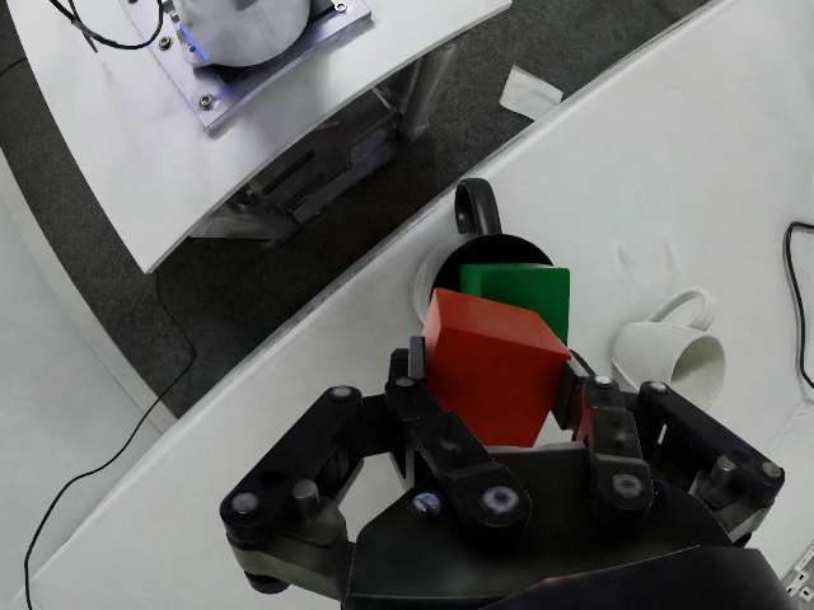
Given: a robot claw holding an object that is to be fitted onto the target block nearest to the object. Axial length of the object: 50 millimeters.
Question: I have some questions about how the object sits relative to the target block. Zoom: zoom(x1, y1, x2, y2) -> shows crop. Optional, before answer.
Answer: zoom(310, 270, 630, 590)
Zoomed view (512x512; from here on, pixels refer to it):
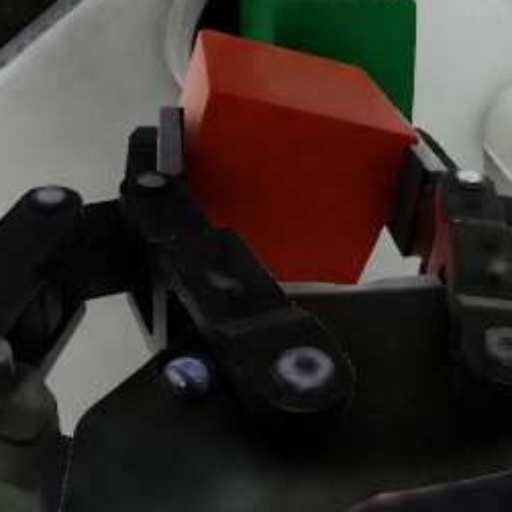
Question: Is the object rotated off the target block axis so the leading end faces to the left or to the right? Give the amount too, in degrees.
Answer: 7 deg right
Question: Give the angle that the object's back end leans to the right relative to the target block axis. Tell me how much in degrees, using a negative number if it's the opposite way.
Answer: -7
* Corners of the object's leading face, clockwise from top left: (199, 26), (363, 67), (310, 207), (158, 176)
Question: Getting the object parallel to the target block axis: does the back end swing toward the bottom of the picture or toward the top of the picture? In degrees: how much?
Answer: 9 deg up
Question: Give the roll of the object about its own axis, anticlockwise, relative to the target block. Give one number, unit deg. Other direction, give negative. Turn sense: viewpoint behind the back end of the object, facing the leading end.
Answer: -15
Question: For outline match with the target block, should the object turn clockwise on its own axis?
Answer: No
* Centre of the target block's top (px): (348, 76)
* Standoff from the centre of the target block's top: 10.5 mm
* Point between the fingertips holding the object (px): (277, 138)
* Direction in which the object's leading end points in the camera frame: [0.02, -0.31, 0.95]
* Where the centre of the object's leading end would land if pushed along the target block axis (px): (251, 115)
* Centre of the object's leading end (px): (259, 123)
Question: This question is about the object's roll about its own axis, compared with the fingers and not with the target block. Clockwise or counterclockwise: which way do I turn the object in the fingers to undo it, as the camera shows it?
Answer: counterclockwise
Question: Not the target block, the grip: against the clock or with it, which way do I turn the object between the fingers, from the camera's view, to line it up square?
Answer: against
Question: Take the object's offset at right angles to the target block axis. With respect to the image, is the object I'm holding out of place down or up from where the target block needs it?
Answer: down
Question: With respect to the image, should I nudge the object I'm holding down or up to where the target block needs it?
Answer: up
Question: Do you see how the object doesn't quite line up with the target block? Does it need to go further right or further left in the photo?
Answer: It needs to go further right.
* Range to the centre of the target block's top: 21.0 cm
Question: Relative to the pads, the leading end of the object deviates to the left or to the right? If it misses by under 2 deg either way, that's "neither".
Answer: neither
